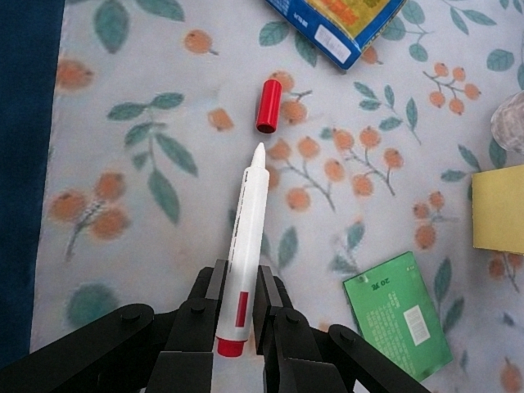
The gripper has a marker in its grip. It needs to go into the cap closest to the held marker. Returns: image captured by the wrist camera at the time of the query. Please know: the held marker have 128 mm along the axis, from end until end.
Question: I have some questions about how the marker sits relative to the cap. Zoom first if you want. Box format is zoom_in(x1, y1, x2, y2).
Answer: zoom_in(220, 110, 320, 210)
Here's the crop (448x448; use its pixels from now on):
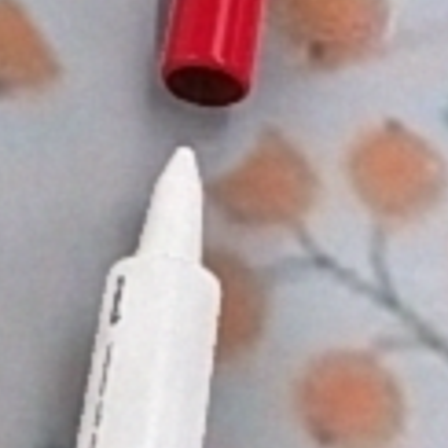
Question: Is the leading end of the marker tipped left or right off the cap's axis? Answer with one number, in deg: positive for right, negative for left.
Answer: 0
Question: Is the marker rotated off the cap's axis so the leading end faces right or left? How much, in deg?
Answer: 0°
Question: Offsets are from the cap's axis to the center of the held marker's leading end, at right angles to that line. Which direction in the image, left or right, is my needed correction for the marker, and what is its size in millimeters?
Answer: Right, 1.6 mm
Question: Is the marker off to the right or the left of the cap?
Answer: It's off to the left.
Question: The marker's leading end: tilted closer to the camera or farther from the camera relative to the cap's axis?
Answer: farther
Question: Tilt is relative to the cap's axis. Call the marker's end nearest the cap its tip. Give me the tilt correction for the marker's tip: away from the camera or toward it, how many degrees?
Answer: Toward the camera, 15°
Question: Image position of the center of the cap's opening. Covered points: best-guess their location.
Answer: [204, 87]
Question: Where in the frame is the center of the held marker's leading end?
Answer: [184, 152]
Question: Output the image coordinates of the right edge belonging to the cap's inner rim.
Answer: [243, 93]
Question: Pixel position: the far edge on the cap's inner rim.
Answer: [201, 105]
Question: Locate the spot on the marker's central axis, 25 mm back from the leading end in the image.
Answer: [165, 278]
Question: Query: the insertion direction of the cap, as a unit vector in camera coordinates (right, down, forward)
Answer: [0.15, -0.98, 0.14]
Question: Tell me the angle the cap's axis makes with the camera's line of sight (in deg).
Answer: 62
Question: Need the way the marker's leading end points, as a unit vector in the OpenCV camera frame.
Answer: [0.12, -0.91, 0.40]
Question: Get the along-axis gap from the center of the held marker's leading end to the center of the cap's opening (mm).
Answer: 13.4
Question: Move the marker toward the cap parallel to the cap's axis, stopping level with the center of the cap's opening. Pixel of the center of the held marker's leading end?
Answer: [196, 78]
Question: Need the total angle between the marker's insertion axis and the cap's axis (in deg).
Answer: 16
